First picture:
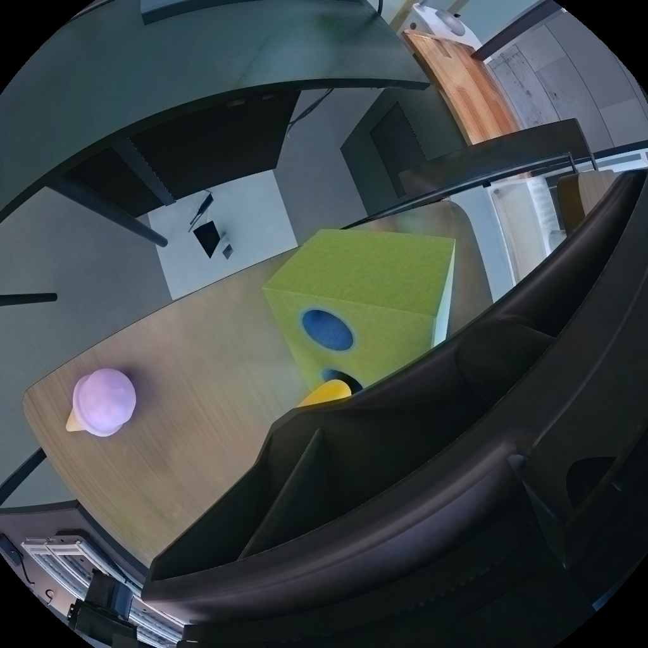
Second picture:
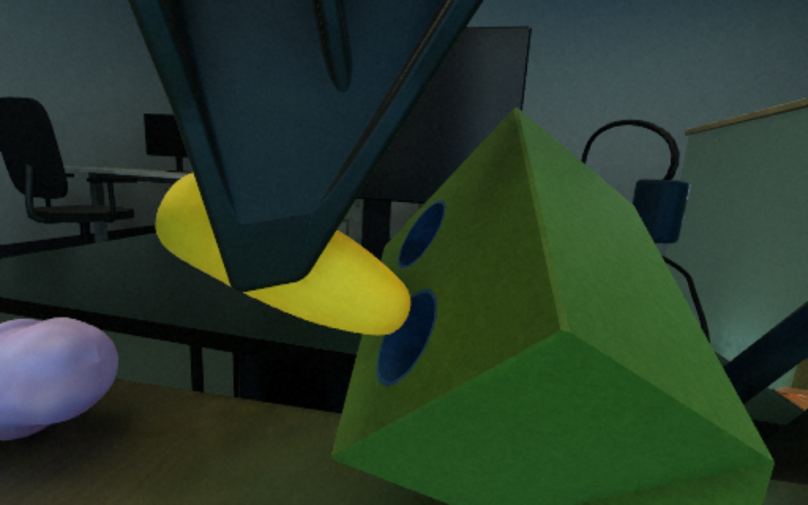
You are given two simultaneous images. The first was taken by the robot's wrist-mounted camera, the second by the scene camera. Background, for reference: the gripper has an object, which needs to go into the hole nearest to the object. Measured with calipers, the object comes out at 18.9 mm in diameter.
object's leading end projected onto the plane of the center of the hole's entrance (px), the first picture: [345, 381]
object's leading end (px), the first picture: [343, 384]

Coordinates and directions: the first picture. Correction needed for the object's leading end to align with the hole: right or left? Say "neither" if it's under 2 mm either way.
neither
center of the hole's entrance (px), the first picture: [343, 384]
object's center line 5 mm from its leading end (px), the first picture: [337, 392]
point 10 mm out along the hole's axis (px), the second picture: [364, 313]
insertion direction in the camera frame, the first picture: [0.46, -0.68, 0.57]
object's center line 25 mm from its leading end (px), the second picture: [295, 262]

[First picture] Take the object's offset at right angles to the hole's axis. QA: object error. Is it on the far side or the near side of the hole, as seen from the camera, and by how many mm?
Near side, 3.5 mm

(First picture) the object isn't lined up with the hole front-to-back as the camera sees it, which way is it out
forward, toward the camera
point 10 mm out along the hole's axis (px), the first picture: [332, 402]
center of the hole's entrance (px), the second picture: [405, 335]
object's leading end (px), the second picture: [405, 316]
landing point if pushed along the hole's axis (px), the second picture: [411, 319]
